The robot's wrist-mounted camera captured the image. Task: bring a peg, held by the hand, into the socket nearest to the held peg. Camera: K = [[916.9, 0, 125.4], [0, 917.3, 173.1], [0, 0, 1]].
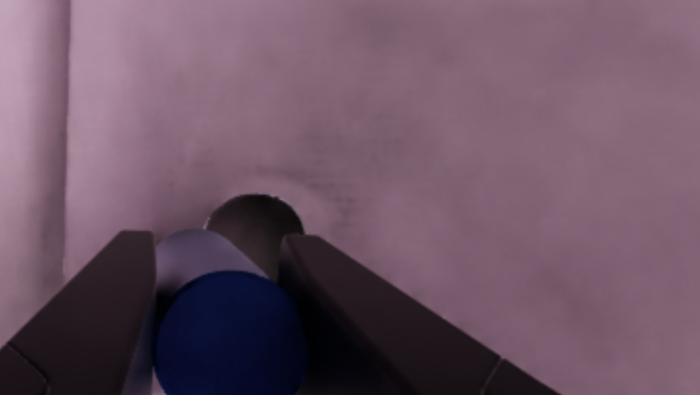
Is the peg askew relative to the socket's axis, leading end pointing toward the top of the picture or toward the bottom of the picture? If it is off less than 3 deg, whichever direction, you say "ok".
ok
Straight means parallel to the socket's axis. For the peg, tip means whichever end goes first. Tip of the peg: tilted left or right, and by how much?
Left by 7°
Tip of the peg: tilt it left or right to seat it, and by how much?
Right by 7°
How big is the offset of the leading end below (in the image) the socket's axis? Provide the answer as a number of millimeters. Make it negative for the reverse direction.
+4.7
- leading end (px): (195, 279)
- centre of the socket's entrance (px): (255, 248)
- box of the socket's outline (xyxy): [201, 193, 311, 303]
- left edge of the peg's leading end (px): (143, 279)
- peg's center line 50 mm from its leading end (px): (231, 349)
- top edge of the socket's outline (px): (255, 193)
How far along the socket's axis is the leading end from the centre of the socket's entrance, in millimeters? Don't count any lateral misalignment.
Unclear when looking along the axis: probably 0 to 12 mm. A side view would help.
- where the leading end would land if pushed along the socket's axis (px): (196, 277)
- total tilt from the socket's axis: 7 deg
